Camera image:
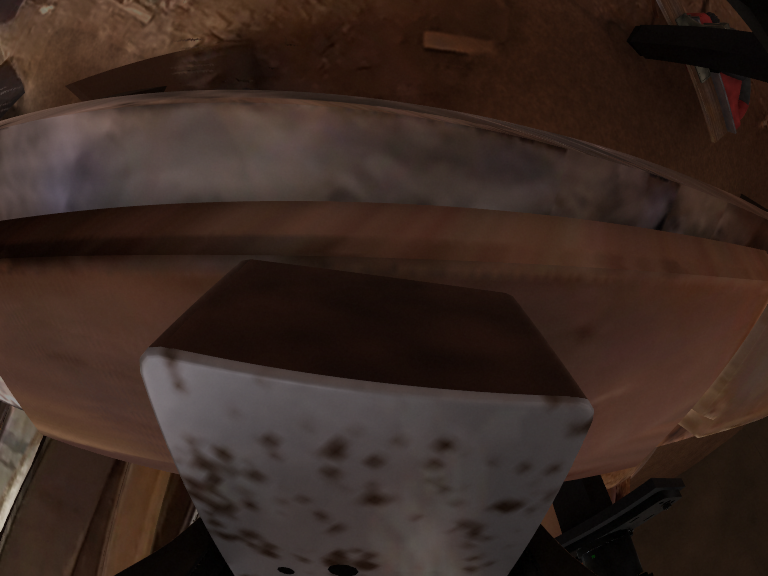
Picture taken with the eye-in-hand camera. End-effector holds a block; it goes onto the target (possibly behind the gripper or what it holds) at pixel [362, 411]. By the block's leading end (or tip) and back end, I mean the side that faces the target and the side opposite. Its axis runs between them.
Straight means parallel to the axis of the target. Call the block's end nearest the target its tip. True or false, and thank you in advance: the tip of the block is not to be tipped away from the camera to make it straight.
True
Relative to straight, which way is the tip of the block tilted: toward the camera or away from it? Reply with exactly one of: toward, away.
away
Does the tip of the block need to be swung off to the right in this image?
No.
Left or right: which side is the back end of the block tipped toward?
Left
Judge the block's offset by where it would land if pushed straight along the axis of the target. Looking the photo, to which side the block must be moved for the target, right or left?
Left
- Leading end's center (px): (372, 481)
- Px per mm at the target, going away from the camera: 1.8
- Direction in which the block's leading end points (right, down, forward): [0.01, -0.37, 0.93]
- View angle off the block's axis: 52°
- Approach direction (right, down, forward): [-0.05, -0.56, 0.83]
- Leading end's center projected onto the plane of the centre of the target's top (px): (369, 410)
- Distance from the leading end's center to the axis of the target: 2 mm
